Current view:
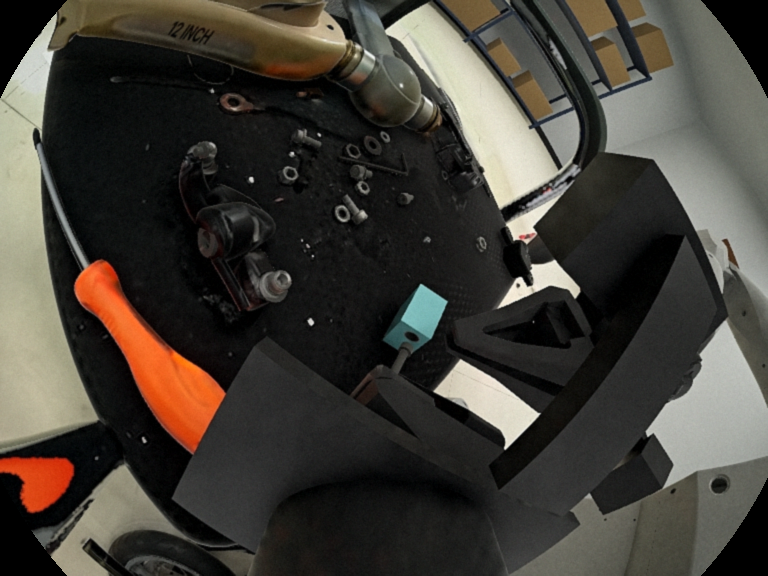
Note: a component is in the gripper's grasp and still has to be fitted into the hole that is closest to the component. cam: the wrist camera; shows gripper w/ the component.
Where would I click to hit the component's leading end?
(407, 346)

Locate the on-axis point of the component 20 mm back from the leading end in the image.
(394, 370)

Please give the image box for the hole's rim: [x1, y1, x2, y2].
[404, 332, 418, 341]

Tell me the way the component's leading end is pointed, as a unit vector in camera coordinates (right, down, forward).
[0.41, -0.53, 0.74]

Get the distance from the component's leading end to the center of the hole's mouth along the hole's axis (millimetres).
8.1 mm

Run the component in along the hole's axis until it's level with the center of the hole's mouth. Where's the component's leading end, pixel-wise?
(413, 335)

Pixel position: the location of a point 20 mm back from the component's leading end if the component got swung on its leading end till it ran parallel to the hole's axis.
(393, 374)

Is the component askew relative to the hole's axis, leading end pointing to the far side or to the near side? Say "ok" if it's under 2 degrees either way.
far side

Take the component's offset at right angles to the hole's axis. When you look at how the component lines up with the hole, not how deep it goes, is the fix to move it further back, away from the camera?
Yes

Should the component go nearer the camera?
No
